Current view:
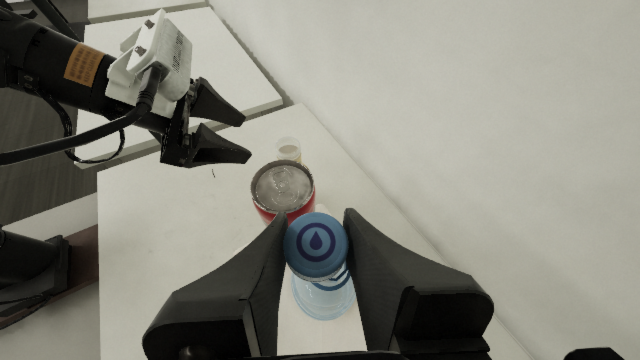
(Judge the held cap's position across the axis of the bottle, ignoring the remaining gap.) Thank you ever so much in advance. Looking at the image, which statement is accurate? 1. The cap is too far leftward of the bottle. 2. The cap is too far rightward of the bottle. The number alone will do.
1
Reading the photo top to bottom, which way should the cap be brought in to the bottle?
Toward the top
